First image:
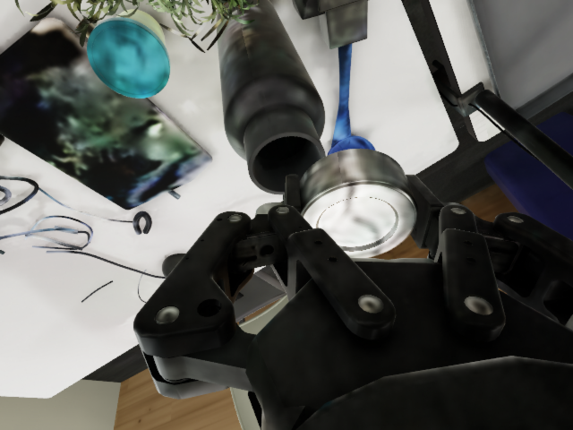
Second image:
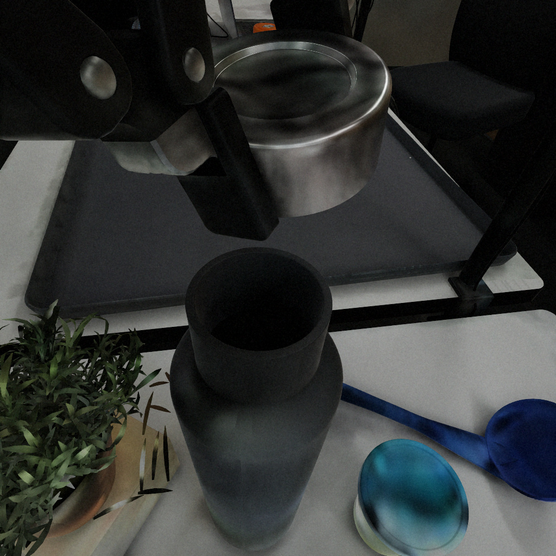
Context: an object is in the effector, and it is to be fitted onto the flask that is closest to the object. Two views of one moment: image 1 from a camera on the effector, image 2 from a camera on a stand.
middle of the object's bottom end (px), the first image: (350, 193)
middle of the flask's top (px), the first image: (287, 166)
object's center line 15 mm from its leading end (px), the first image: (354, 213)
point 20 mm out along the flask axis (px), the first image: (294, 188)
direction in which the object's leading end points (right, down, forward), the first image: [0.01, -0.73, 0.69]
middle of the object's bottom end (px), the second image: (285, 152)
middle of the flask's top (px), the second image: (259, 295)
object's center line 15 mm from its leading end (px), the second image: (282, 106)
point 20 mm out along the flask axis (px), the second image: (261, 250)
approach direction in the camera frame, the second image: [-0.05, 0.69, 0.72]
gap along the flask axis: 37 mm
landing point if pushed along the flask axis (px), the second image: (278, 242)
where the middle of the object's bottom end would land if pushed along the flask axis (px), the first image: (331, 151)
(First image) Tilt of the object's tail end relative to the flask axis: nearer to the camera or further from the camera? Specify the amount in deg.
5° nearer
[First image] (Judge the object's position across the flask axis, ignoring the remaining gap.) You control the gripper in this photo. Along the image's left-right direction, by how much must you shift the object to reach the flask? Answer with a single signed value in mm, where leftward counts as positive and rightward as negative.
+28 mm
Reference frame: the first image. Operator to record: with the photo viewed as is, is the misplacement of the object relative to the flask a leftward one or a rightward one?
Rightward
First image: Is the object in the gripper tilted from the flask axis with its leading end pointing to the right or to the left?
right
